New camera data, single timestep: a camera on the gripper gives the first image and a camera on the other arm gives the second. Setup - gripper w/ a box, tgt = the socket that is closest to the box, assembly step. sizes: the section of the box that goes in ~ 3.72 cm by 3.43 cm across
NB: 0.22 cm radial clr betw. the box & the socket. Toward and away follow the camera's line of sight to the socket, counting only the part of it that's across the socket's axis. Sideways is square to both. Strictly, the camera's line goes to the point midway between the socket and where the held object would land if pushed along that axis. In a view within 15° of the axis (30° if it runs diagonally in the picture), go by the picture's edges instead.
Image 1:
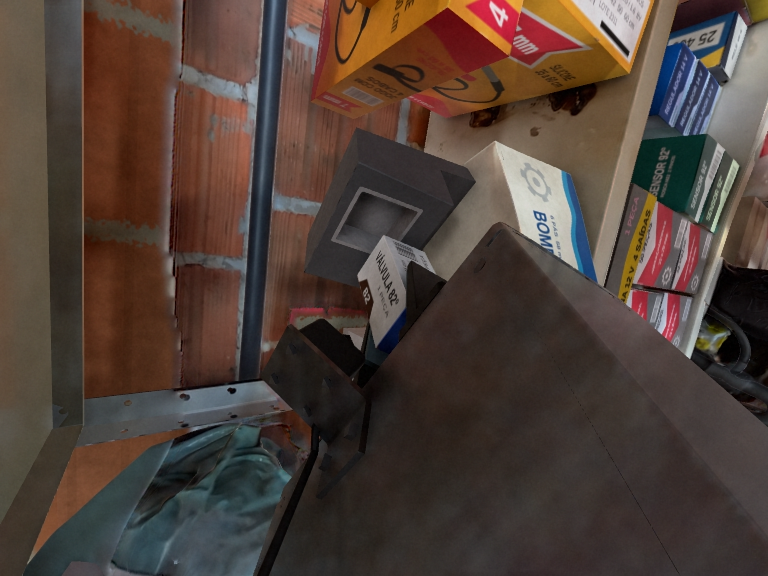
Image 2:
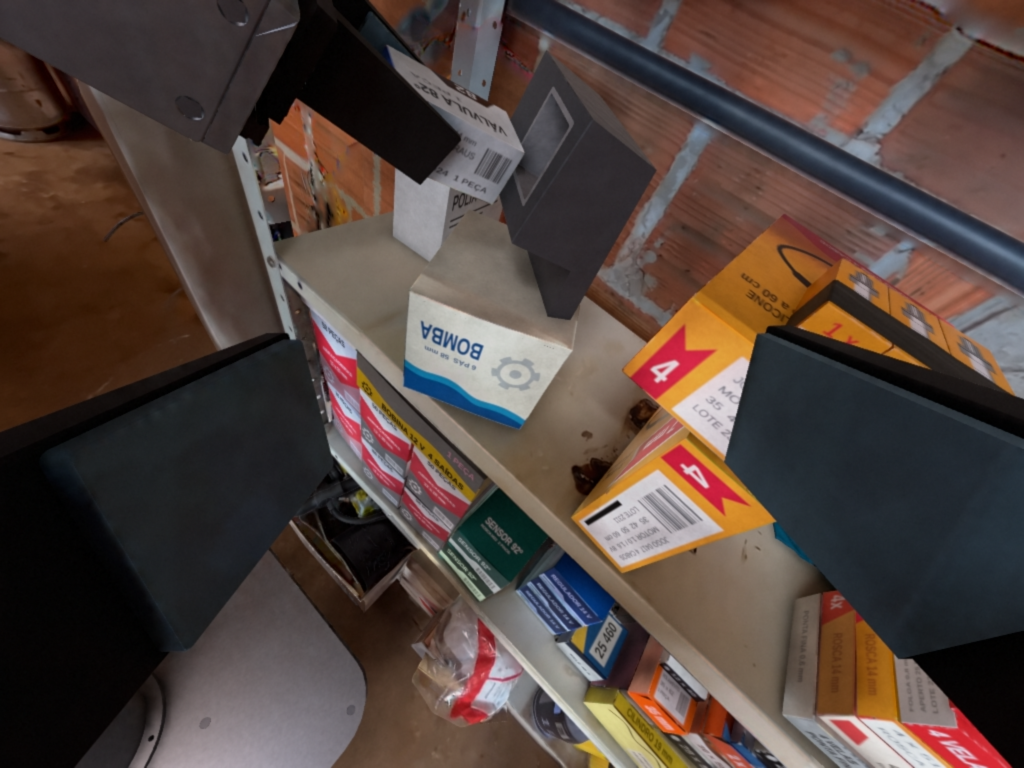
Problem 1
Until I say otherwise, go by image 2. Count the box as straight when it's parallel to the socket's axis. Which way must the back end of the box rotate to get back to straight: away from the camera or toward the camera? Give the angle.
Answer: Away from the camera, 13°

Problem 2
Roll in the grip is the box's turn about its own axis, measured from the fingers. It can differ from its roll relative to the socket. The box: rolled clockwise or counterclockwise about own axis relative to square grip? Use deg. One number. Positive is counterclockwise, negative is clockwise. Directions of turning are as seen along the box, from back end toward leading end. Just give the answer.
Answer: -1

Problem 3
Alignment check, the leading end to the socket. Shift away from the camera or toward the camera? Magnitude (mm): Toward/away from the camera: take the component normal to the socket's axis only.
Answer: toward, 24.6 mm

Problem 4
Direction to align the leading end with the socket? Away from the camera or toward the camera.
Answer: toward

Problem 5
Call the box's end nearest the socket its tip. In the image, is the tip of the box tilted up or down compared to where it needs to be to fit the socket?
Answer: up

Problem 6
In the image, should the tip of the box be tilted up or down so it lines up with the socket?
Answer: down

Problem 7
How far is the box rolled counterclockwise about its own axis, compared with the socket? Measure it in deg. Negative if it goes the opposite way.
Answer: -5

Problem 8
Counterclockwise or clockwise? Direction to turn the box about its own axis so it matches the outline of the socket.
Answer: counterclockwise
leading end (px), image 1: (390, 263)
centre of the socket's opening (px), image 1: (375, 225)
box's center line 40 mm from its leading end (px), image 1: (403, 299)
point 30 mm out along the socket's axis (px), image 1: (379, 258)
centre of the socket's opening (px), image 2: (538, 146)
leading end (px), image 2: (499, 159)
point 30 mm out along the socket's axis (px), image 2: (488, 114)
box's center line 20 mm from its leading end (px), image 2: (470, 145)
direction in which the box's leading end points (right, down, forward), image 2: [0.76, 0.00, 0.64]
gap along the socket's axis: 7.9 mm
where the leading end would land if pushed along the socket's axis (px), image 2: (510, 166)
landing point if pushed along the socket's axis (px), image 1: (389, 255)

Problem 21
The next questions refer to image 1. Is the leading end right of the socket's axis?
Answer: yes

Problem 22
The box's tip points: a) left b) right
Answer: a

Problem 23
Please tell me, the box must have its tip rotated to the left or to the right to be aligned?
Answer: To the right.
